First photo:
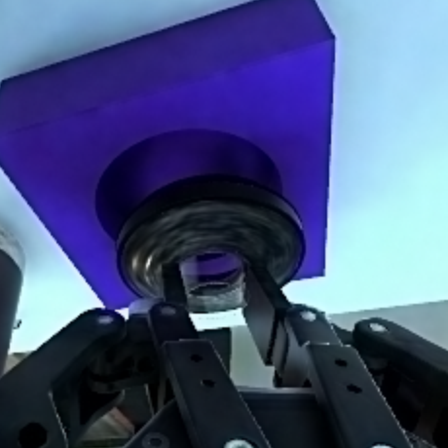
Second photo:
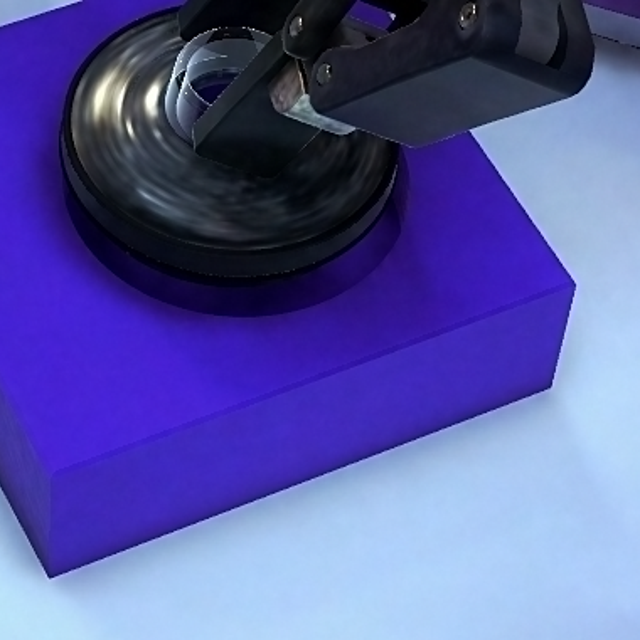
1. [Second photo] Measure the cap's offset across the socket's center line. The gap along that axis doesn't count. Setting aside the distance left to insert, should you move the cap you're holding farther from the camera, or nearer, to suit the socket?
Farther
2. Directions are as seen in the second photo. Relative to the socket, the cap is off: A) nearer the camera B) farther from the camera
A
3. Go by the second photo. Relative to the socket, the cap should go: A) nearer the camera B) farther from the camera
B
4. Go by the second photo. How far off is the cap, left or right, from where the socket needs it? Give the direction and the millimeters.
2.5 mm left
